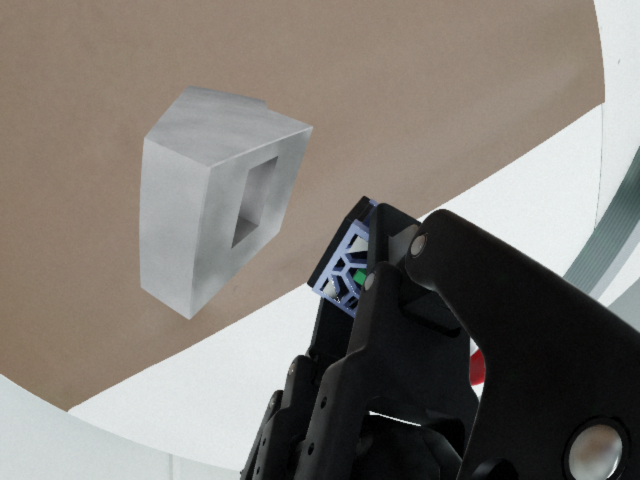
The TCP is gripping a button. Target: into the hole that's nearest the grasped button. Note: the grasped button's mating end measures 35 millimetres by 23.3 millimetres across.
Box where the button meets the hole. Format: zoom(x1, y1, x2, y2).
zoom(190, 100, 390, 300)
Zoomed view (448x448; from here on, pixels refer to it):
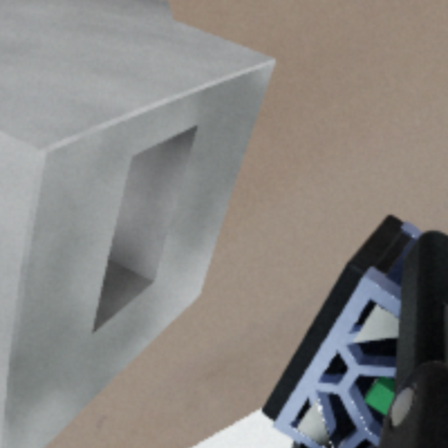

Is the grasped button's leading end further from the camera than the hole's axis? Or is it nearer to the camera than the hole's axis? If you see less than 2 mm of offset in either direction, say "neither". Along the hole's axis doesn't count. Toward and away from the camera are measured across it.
Nearer

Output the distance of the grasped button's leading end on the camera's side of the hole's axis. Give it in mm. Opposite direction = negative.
4.0

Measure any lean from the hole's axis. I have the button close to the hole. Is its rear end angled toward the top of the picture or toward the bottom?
Bottom

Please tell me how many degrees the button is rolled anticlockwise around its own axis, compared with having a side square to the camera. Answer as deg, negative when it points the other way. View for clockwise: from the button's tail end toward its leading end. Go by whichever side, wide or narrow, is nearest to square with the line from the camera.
35

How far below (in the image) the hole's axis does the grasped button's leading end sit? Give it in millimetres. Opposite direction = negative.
-0.1

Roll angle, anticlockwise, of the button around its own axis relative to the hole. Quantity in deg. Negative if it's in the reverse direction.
4
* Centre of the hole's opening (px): (144, 227)
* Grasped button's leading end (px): (323, 313)
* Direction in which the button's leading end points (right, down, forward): [-0.83, -0.55, 0.11]
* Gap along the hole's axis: 36.8 mm
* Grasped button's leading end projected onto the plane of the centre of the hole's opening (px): (137, 223)
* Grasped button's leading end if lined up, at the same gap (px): (325, 315)
